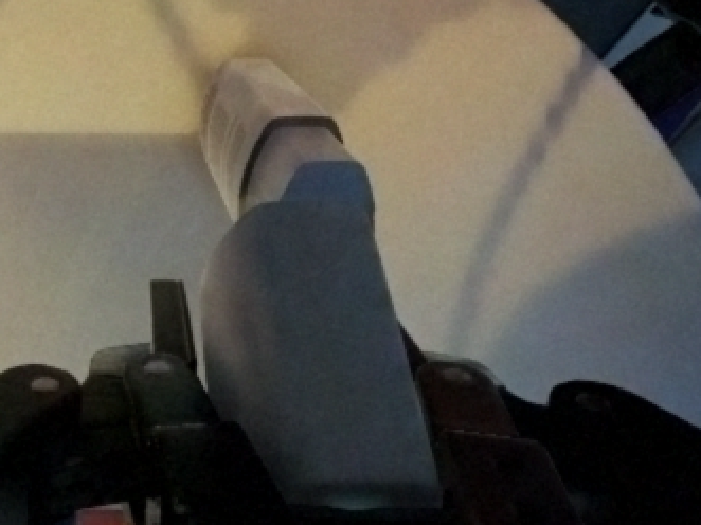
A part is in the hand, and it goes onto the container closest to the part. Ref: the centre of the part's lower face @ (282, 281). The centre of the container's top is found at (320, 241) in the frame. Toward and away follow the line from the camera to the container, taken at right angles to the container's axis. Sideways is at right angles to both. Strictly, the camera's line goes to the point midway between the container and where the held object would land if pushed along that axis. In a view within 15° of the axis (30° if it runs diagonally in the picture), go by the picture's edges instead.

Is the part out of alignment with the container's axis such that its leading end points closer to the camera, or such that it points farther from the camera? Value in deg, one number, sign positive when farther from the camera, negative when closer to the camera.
-24
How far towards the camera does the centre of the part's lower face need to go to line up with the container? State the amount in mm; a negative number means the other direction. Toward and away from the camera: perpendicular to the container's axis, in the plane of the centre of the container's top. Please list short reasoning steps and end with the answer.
Leading end at (282, 281), container at (320, 241)
Gap along the axis ≈ 42.1 mm
Pushed straight on, it lands at (239, 191)
Its miss has a component of 82.5 px closer to the camera
Scale that way ≈ 3.85 px/mm
Offset = 82.5 / 3.85 = 21.4 mm
Answer: -21.4
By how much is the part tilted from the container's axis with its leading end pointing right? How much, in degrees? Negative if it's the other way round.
15
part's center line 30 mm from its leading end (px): (312, 446)
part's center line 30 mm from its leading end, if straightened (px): (332, 384)
